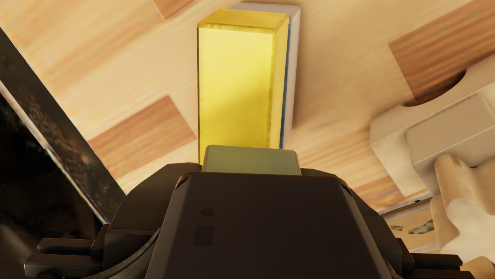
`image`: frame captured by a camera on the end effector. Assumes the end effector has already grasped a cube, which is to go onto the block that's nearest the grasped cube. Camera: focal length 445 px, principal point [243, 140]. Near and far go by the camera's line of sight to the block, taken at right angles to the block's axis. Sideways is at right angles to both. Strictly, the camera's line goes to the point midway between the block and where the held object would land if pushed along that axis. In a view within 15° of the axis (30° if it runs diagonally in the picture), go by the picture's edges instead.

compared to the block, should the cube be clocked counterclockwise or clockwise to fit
counterclockwise
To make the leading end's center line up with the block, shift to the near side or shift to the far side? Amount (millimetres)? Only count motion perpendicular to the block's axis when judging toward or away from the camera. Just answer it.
11 mm to the near side
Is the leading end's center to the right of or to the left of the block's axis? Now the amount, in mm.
18 mm right
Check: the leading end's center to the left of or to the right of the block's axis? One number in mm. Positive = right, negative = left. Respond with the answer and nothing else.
18
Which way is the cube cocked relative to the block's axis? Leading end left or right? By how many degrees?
13.1 deg left
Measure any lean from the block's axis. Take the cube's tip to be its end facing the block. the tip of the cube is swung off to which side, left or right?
left
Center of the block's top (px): [233, 108]
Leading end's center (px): [248, 183]
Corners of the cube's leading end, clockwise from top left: [206, 142], [296, 148], [286, 220], [203, 215]
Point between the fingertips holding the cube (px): [248, 194]
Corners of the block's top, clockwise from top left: [194, 22], [276, 29], [266, 184], [197, 173]
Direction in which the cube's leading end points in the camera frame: [0.01, -0.46, 0.89]
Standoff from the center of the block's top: 21 mm
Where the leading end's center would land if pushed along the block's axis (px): [261, 154]
